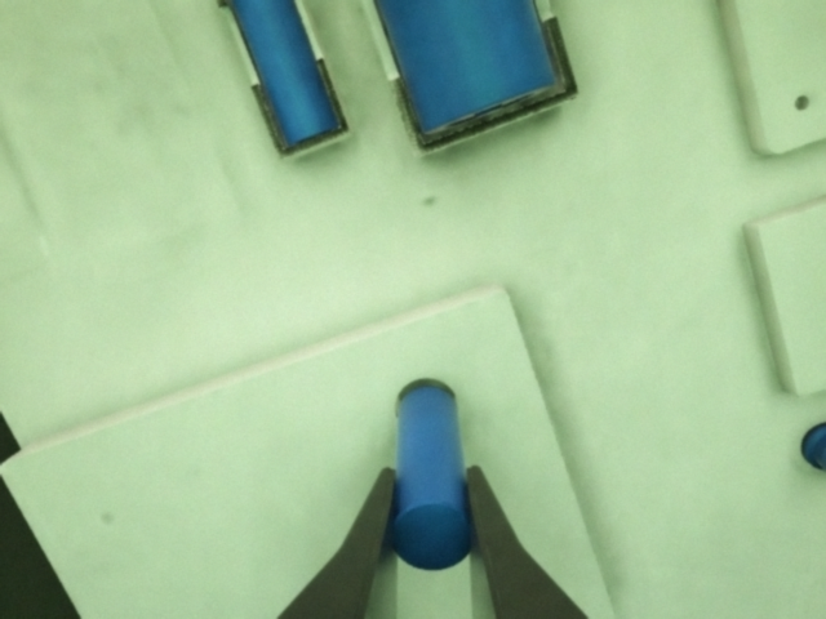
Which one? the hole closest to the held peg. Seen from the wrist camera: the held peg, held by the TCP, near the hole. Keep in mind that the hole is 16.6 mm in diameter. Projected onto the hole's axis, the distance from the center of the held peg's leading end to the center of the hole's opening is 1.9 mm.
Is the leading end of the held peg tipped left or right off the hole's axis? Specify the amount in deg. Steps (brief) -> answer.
Leading end at (428, 412)
50 mm back along its center line: (432, 537)
If it were straight, that would be at (428, 518)
The difference has a component of 4.1 px right
At about 5.36 px/mm, that's 4.1 / 5.36 = 0.8 mm
Its tail end leans asin(0.8 / 50) = 1° that way, so its leading end points left
Answer: Left, 1 degree
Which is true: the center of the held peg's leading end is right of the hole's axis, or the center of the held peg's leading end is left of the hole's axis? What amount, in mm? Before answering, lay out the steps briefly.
Leading end at (428, 412), hole at (426, 408)
Gap along the axis ≈ 1.9 mm
Pushed straight in, it lands at (428, 409)
Its miss has a component of 1.3 px right
Scale that way ≈ 3.72 px/mm
Offset = 1.3 / 3.72 = 0.3 mm
Answer: Right, 0.3 mm
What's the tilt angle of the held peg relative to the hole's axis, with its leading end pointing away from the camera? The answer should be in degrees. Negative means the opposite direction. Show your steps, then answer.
Leading end at (428, 412)
50 mm back along its center line: (432, 537)
If it were straight, that would be at (428, 518)
The difference has a component of 19.9 px farther from the camera
At about 4.77 px/mm, that's 19.9 / 4.77 = 4.2 mm
Its tail end leans asin(4.2 / 50) = 5° that way, so its leading end points closer to the camera
Answer: -5
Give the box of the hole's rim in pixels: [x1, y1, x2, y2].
[395, 379, 457, 437]
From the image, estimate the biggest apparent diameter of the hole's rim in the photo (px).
63 px
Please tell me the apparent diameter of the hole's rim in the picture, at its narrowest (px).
58 px
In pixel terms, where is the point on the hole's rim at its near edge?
(426, 378)
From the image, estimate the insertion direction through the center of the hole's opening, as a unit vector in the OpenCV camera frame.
[0.02, -0.23, 0.97]
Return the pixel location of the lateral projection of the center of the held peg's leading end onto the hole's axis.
(426, 411)
